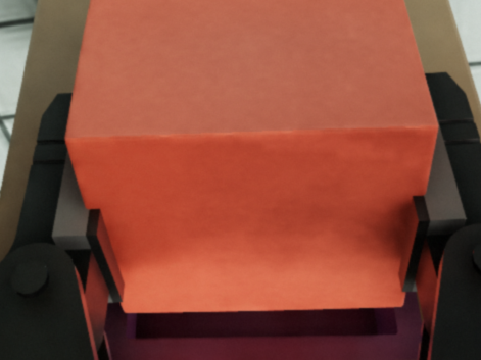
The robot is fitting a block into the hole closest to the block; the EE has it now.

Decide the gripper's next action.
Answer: Swing the block's tail end 5° right and 6° towards the camera, pivoting on its leading end. Move the block 0.6 mm towards the camera. Then push it straight in.
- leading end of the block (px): [256, 203]
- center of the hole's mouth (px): [256, 219]
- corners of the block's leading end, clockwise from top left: [142, 121], [366, 110], [405, 308], [123, 318]
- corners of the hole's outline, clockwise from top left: [139, 125], [362, 122], [399, 334], [125, 338]
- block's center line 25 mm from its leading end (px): [250, 120]
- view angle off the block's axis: 35°
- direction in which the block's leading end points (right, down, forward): [0.09, 0.72, 0.69]
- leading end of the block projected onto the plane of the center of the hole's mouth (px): [255, 216]
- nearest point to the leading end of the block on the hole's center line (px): [257, 205]
